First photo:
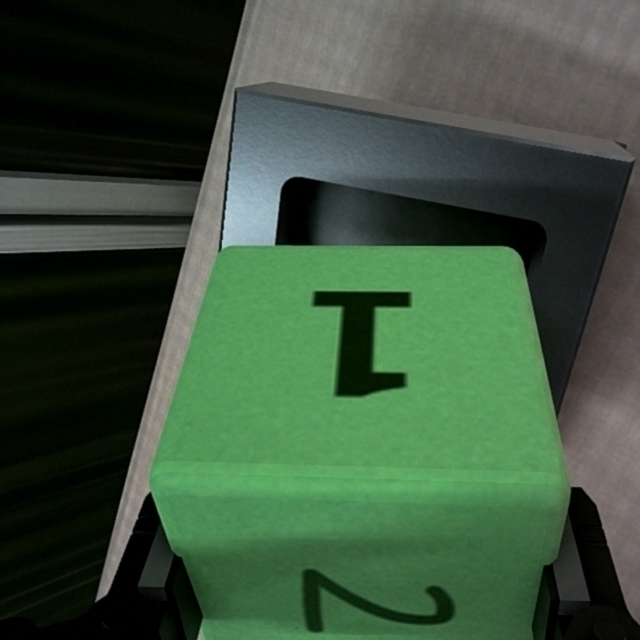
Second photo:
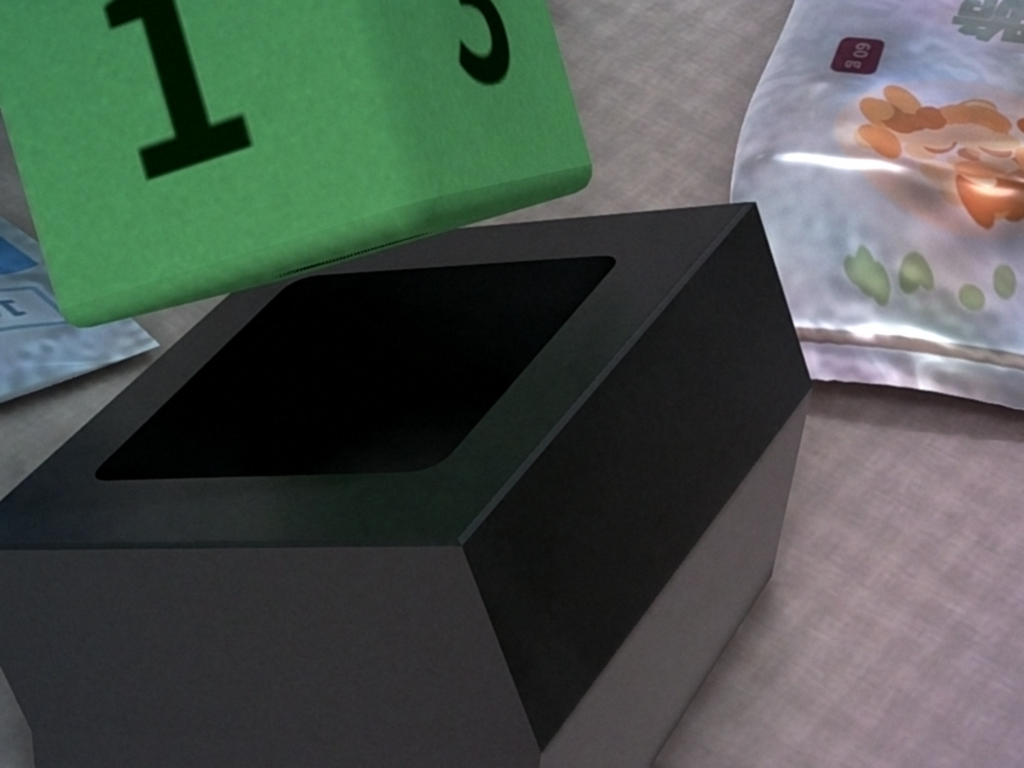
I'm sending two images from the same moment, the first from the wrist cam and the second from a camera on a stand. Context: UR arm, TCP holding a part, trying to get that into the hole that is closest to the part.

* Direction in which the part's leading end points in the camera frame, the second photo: [0.27, 0.96, 0.04]
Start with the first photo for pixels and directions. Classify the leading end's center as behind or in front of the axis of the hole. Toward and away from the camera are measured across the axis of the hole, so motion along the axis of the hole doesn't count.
Behind
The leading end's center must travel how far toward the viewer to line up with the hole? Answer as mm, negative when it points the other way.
2.0
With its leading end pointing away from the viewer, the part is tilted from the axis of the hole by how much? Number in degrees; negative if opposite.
-18
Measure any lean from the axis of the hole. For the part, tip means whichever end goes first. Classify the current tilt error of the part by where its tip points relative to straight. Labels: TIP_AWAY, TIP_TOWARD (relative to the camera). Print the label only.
TIP_TOWARD
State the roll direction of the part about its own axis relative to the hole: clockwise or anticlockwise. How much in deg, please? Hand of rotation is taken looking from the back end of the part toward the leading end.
Anticlockwise, 9°
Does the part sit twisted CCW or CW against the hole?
It sits twisted 9° CCW.
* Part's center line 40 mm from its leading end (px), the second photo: x=275, y=31
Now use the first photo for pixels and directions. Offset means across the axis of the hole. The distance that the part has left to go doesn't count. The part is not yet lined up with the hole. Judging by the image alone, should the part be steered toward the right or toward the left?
Toward the right
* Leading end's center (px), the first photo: x=371, y=350
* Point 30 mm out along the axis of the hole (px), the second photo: x=298, y=210
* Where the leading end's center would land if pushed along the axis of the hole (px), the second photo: x=378, y=358
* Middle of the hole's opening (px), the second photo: x=358, y=364
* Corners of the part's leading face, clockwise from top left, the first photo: x=220, y=242, x=527, y=243, x=496, y=439, x=251, y=433
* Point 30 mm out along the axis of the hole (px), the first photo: x=379, y=363
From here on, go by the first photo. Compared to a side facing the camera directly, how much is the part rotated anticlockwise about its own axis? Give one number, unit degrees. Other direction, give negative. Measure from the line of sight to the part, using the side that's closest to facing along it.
2
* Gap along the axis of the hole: 19.7 mm
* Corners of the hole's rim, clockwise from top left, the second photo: x=75, y=481, x=296, y=277, x=634, y=249, x=434, y=471
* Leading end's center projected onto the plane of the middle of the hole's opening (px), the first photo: x=380, y=325
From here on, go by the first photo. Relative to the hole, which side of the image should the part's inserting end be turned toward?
Right
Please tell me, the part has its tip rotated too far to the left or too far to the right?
Too far to the left.
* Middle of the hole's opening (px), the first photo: x=393, y=322
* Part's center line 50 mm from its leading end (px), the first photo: x=365, y=509
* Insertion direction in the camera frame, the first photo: [0.20, -0.34, 0.92]
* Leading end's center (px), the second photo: x=340, y=258
